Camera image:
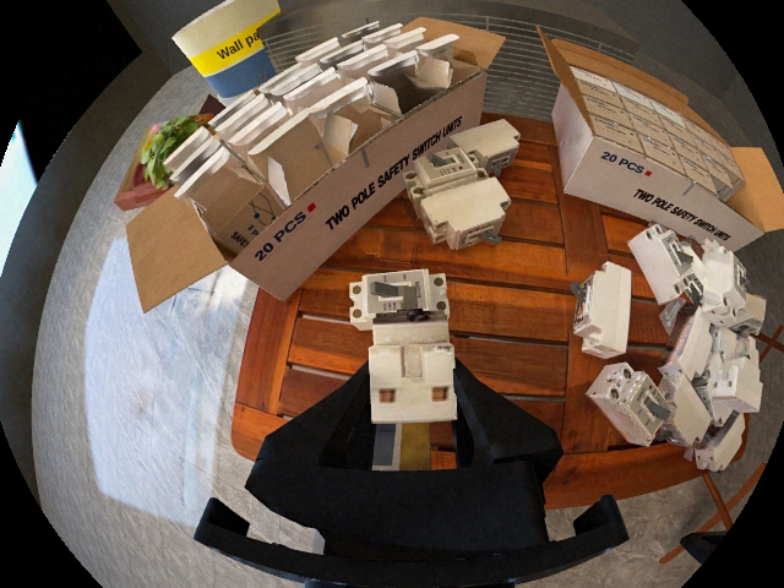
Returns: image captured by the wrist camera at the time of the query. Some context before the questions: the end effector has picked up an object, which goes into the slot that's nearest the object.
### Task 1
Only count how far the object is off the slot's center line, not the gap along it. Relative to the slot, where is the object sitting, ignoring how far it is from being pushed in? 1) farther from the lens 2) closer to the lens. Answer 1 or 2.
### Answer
2

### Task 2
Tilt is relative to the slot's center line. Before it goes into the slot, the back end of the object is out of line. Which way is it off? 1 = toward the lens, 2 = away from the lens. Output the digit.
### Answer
2

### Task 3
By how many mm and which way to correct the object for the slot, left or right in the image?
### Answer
28.5 mm left

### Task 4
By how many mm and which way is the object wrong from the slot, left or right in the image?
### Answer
28.5 mm right

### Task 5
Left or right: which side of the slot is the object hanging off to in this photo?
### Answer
right
